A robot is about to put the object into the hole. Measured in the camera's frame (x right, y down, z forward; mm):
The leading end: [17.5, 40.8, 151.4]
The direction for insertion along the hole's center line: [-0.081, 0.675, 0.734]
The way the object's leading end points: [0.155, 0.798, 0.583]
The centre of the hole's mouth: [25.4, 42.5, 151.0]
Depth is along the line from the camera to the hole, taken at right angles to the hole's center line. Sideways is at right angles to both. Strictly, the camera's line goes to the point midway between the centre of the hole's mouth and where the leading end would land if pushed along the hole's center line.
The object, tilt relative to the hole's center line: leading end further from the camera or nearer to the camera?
Nearer
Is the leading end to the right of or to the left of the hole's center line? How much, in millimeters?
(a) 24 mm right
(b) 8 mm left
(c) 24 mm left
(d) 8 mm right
b
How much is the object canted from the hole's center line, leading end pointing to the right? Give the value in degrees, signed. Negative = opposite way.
17
